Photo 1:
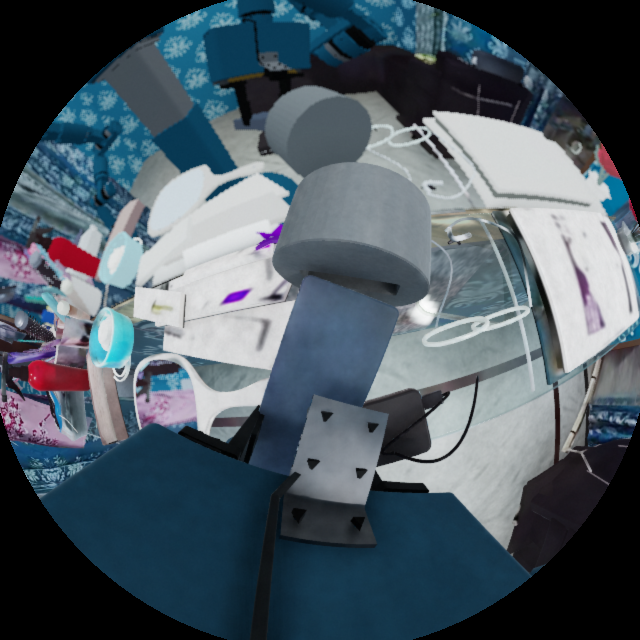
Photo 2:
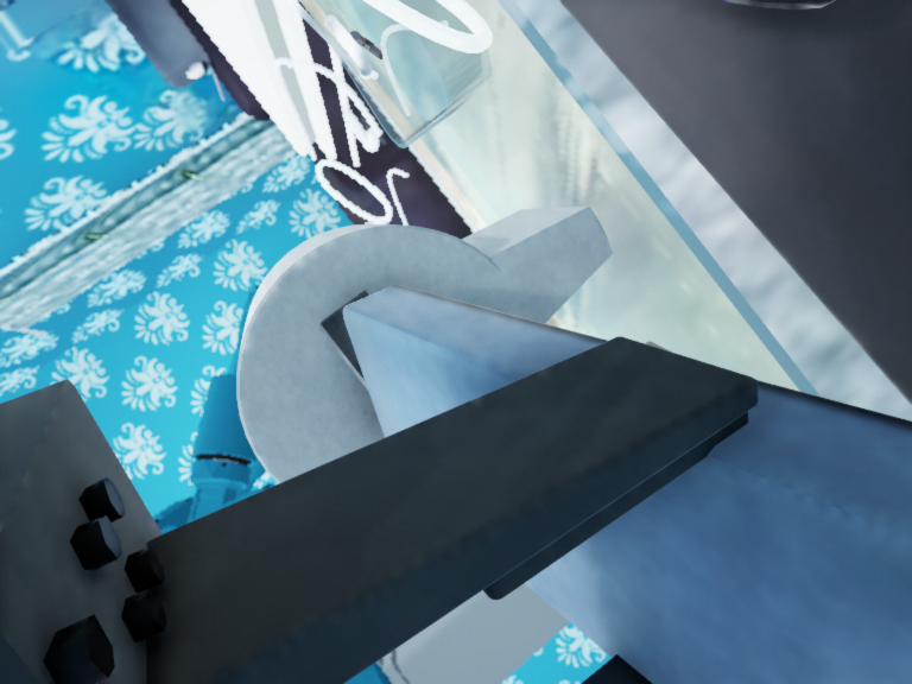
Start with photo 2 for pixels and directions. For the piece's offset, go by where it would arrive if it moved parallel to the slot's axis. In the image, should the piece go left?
No
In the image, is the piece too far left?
Yes
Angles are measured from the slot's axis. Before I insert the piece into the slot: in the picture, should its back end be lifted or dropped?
Lifted
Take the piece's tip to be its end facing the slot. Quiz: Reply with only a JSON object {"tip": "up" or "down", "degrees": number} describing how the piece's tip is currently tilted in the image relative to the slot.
{"tip": "up", "degrees": 2}
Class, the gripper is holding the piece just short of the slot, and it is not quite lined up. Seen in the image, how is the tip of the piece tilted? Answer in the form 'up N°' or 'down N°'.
up 2°
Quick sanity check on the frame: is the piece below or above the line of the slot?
Above
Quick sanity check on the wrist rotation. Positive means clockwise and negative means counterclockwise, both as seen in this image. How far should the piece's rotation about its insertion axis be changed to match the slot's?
-16°
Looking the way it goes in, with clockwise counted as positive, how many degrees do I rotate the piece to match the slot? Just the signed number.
-16
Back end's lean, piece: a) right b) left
a
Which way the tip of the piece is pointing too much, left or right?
It points too much to the left.
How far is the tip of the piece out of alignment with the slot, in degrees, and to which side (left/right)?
15 degrees, left
